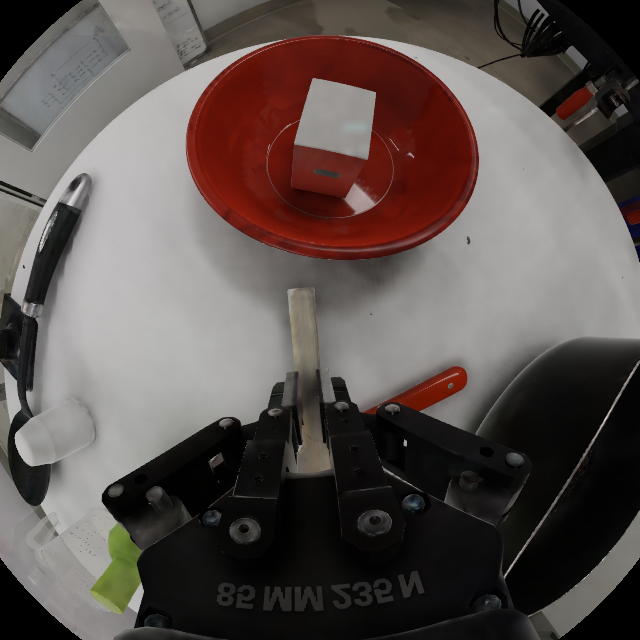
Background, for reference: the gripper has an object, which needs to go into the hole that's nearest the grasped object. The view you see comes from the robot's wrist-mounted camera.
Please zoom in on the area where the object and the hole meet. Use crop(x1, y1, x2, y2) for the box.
crop(170, 110, 450, 390)
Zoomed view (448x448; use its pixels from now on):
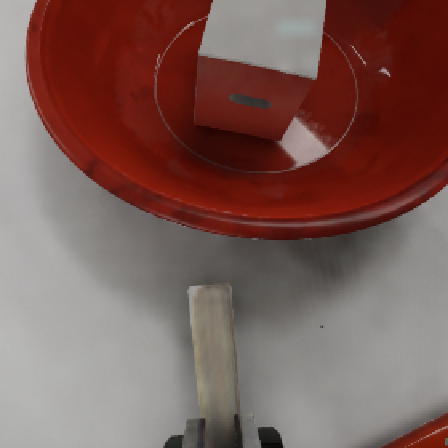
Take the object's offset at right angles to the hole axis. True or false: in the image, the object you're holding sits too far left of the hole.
True
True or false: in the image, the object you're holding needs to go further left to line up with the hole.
False
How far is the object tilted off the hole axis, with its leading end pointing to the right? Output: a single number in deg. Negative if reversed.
-14
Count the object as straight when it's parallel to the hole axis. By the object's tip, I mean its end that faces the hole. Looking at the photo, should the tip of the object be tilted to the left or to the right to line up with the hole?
To the right.
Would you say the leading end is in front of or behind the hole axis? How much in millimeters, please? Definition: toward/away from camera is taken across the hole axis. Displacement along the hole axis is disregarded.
1.7 mm behind
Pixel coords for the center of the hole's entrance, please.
(250, 101)
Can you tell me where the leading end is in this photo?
(209, 284)
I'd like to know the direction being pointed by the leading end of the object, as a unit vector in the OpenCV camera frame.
[-0.09, -1.00, -0.04]
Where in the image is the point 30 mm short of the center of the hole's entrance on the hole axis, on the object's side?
(235, 179)
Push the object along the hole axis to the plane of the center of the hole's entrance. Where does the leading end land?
(242, 102)
